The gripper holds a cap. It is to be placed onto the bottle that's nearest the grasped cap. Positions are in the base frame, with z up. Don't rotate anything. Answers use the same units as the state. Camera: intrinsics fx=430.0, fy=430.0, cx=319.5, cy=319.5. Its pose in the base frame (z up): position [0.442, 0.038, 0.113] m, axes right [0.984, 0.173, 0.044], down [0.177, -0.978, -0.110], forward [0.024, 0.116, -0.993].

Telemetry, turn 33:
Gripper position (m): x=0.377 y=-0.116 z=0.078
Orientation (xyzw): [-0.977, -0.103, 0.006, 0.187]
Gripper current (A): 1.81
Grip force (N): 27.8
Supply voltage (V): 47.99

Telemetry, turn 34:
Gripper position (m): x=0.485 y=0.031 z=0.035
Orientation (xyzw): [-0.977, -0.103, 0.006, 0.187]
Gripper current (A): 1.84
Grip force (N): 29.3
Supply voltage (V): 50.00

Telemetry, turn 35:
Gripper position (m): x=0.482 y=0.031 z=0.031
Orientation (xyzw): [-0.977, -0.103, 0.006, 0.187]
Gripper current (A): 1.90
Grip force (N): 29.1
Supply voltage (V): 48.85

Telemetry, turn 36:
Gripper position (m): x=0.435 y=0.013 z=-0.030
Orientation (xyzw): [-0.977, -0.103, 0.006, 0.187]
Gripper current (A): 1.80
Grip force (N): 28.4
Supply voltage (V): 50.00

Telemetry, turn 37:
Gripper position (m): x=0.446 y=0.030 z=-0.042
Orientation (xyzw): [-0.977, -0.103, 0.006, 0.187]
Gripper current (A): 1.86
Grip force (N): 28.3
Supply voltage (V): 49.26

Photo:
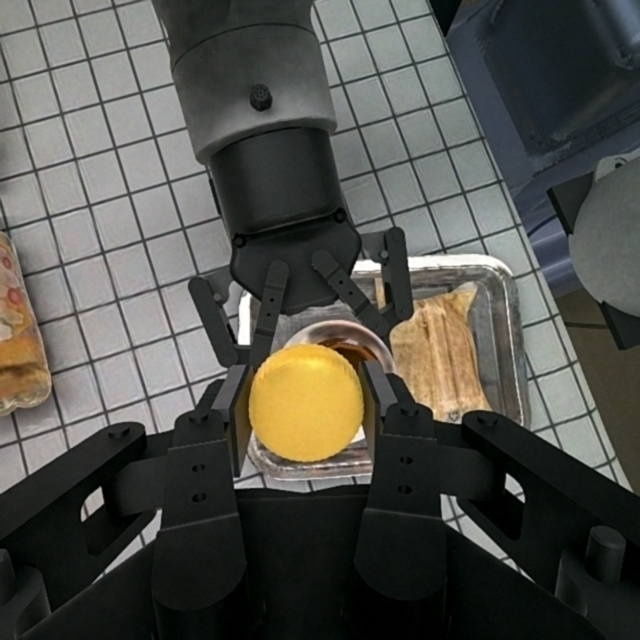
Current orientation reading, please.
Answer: [-0.977, -0.103, 0.006, 0.187]
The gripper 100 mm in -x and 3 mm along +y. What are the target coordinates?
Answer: x=0.346 y=0.033 z=-0.042
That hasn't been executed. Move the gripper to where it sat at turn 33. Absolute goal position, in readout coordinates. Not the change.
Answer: x=0.377 y=-0.116 z=0.078
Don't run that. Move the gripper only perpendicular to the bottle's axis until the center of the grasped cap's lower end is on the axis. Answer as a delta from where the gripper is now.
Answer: x=0.015 y=0.006 z=0.000
